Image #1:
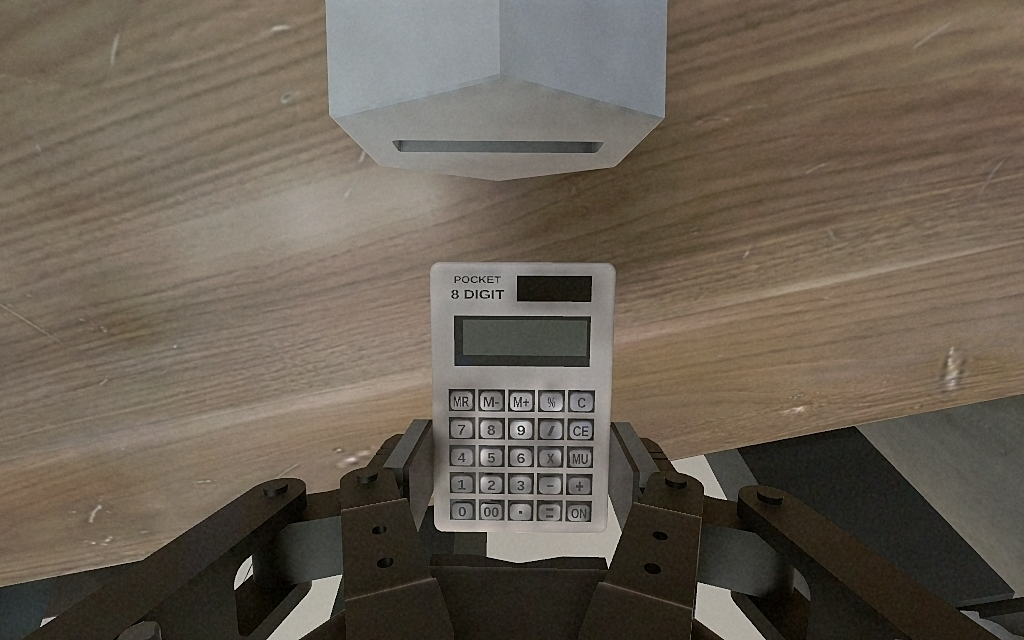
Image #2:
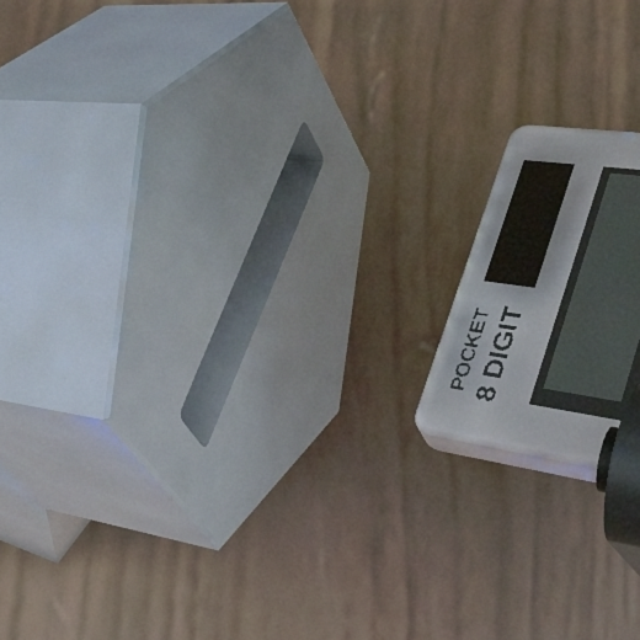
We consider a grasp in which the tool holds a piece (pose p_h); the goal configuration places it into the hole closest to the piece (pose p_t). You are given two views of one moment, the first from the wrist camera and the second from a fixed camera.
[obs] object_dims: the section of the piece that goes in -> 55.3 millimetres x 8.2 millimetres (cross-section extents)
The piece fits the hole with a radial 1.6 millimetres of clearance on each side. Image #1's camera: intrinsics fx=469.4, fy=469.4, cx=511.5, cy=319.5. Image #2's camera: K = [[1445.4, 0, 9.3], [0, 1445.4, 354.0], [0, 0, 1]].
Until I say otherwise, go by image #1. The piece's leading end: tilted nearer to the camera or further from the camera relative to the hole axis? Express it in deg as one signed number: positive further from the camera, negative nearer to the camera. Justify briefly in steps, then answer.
Leading end at (522,262)
50 mm back along its center line: (521,422)
If it were straight, that would be at (522,424)
The difference has a component of 1.9 px further from the camera
At about 0.96 px/mm, that's 1.9 / 0.96 = 2.0 mm
Its back end leans asin(2.0 / 50) = 2° that way, so its leading end points nearer to the camera
Answer: -2
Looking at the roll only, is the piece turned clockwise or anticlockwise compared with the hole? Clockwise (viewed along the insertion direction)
Anticlockwise
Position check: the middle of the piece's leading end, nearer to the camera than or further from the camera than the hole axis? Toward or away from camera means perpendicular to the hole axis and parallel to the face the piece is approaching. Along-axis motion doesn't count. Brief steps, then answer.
Image #1: leading end at (522,262), hole at (498,146)
Image #2: leading end at (467,281), hole at (255,280)
Let g be the gap along the axis, d the offset away from image #1's camera, and s the offset to the right in image #1
s ≈ 7.0 mm
In image #1 it looks 32.7 mm out along the axis: 0.96 g + 0.27 d - 0.01 s = 32.7
In image #2 it looks -3.4 mm across the axis (down is positive): 0.48 d - 0.88 s = -3.4
Solving: g = 32.5 mm, d = 5.8 mm
Answer: Further
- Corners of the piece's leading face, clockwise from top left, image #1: (430,261), (615,262), (610,262), (435,262)
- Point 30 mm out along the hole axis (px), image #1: (499,253)
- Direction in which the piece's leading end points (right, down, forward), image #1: [0.00, -0.99, -0.12]
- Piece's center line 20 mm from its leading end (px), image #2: (600,298)
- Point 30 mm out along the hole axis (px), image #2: (429,299)
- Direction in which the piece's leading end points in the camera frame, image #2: [-0.80, -0.15, 0.58]
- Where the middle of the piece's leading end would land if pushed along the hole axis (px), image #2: (281,262)
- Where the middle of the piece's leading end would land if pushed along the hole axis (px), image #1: (522,152)
